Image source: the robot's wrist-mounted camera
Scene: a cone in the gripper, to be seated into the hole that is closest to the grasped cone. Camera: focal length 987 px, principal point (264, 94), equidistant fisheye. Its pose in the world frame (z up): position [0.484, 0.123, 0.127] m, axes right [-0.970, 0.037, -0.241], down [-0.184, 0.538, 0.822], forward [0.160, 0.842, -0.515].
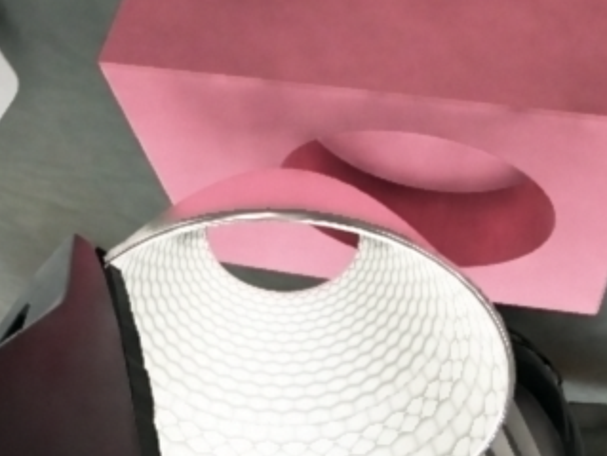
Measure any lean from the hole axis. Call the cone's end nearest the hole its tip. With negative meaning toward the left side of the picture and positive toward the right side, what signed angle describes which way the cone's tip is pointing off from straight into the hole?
-10°

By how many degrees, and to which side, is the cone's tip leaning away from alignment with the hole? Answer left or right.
10 degrees, left

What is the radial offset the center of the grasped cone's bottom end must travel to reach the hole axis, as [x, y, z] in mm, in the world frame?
[-22.8, 2.8, 0.0]

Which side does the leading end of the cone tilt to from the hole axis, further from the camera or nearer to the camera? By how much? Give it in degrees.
further, 28°

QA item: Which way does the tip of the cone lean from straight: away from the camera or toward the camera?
The tip leans 28° away from the camera.

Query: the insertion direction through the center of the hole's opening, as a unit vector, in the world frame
[0.00, 0.00, -1.00]

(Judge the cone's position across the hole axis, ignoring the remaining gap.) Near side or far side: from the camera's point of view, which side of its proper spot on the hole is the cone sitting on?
Near side

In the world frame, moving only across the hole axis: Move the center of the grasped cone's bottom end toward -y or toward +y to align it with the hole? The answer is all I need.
+y

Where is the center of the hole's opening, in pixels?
(415, 207)

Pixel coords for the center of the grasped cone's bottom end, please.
(283, 235)

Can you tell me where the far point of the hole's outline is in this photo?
(395, 260)

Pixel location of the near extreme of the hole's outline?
(439, 137)

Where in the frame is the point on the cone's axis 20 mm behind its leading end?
(280, 309)

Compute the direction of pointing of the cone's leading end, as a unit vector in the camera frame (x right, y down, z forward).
[0.04, -0.51, 0.86]

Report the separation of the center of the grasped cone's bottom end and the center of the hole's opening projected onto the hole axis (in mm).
12.4 mm

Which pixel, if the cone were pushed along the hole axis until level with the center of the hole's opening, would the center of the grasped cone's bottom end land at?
(298, 177)

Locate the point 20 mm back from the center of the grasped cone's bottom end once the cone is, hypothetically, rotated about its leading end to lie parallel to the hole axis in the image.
(256, 335)

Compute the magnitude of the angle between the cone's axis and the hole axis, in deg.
30°
